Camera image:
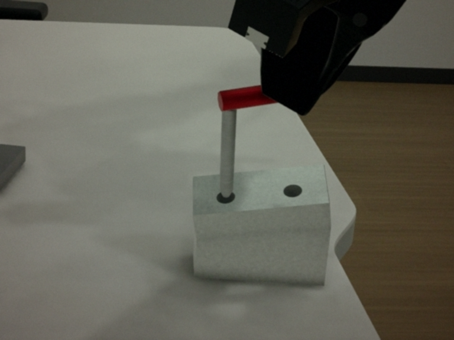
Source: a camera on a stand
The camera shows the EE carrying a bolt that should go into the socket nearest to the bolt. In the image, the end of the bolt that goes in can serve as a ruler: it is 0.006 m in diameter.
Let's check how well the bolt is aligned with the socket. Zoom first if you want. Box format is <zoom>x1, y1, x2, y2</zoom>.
<zoom>180, 140, 280, 240</zoom>
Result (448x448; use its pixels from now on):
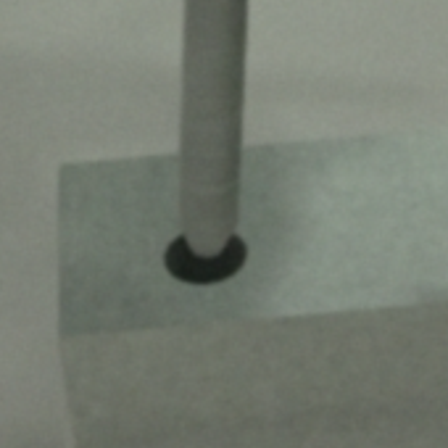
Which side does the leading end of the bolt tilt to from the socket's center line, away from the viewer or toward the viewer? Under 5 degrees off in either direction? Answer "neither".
neither
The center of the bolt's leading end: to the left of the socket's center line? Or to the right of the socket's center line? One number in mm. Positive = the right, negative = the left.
0.2
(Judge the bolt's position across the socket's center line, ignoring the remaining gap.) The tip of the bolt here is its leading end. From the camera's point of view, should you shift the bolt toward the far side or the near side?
The far side
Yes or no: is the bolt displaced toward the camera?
Yes
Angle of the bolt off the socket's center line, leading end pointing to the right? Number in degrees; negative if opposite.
-8
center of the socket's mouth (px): (205, 255)
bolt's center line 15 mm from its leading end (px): (211, 132)
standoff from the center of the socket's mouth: 5.6 mm
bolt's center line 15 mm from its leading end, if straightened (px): (189, 133)
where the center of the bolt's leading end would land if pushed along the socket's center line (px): (212, 291)
